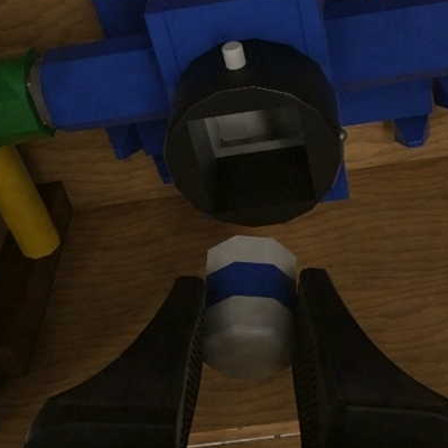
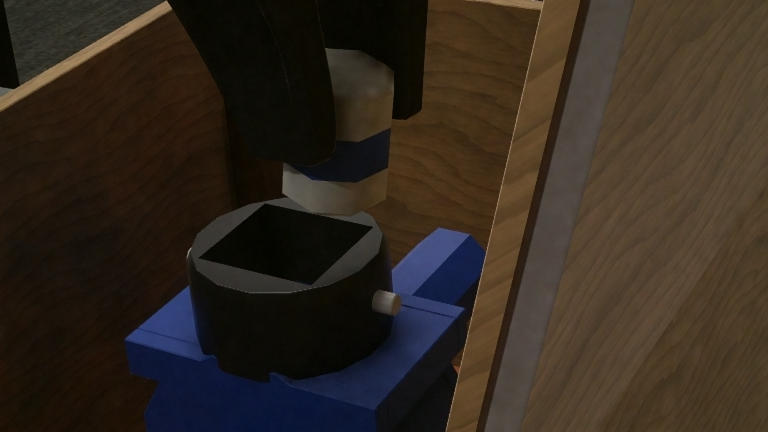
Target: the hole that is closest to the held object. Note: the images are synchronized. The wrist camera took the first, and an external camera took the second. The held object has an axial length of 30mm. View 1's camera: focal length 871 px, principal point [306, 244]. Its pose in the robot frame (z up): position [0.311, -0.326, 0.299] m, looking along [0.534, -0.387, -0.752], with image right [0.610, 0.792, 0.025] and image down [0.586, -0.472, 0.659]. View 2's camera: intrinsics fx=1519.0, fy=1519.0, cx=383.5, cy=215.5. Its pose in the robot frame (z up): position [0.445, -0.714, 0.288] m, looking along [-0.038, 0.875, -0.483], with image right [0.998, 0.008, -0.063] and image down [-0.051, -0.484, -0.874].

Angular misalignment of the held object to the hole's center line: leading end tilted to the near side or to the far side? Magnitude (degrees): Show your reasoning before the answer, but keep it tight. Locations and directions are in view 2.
Leading end at [334, 191]
30 mm back along its center line: [341, 70]
If it were straight, that would be at [323, 63]
The difference has a component of 6.6 px to the near side
At about 1.92 px/mm, that's 6.6 / 1.92 = 3.4 mm
Its back end leans asin(3.4 / 30) = 7° that way, so its leading end points to the far side
Answer: Far side, 7°
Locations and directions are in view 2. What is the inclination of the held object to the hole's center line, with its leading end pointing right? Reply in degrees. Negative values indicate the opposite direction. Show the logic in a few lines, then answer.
Leading end at [334, 191]
30 mm back along its center line: [341, 70]
If it were straight, that would be at [323, 63]
The difference has a component of 16.8 px right
At about 4.86 px/mm, that's 16.8 / 4.86 = 3.5 mm
Its back end leans asin(3.5 / 30) = 7° that way, so its leading end points left
Answer: -7
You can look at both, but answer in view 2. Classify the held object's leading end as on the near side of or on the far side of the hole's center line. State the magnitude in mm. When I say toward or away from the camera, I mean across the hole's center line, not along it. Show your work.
View 2: leading end at [334, 191], hole at [286, 242]
View 1: leading end at [250, 258], hole at [253, 161]
Let g be the gap along the axis, d the offset away from view 2's camera, and s the offset to the right in view 2
s ≈ 11.6 mm
In view 2 it looks 9.7 mm out along the axis: 0.87 g + 0.49 d - 0.01 s = 9.7
In view 1 it looks 24.4 mm out along the axis: 0.59 g - 0.59 d + 0.55 s = 24.4
Solving: g = 18.2 mm, d = -12.3 mm
Answer: Near side, 12.3 mm
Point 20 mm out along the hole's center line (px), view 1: [251, 210]
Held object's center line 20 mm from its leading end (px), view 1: [249, 323]
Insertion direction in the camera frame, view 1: [-0.03, -0.66, 0.75]
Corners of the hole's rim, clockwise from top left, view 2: [197, 258], [264, 203], [374, 226], [311, 286]
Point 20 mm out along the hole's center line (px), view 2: [278, 164]
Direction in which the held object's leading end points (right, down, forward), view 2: [-0.06, 0.82, 0.57]
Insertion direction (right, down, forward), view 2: [0.06, 0.87, 0.48]
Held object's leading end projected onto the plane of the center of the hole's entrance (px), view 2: [341, 264]
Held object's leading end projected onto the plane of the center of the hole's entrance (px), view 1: [252, 212]
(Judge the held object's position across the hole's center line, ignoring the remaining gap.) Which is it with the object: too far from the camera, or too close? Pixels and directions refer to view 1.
Too far from the camera, 16.9 mm.
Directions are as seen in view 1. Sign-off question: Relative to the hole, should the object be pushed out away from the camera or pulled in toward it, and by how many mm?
In toward the camera, 16.9 mm
